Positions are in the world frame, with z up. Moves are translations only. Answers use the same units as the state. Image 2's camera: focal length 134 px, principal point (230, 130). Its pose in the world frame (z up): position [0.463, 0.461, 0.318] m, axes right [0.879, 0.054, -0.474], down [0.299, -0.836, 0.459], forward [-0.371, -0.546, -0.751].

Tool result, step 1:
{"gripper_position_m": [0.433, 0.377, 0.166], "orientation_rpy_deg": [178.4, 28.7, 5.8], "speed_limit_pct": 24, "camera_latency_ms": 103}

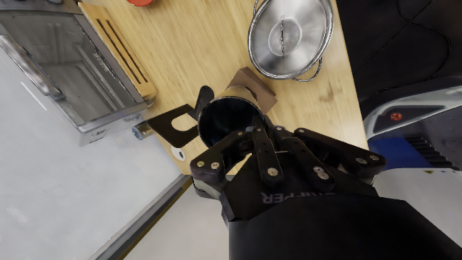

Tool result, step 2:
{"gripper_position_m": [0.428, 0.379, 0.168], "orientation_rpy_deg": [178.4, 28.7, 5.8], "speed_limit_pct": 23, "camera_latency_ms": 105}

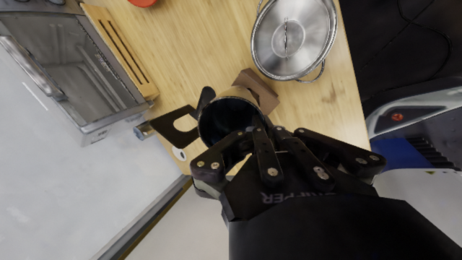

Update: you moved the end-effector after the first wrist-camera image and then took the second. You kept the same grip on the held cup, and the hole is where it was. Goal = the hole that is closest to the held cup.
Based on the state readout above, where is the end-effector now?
[0.428, 0.379, 0.168]
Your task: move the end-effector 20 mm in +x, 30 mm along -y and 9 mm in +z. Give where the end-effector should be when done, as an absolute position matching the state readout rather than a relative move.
[0.448, 0.349, 0.177]
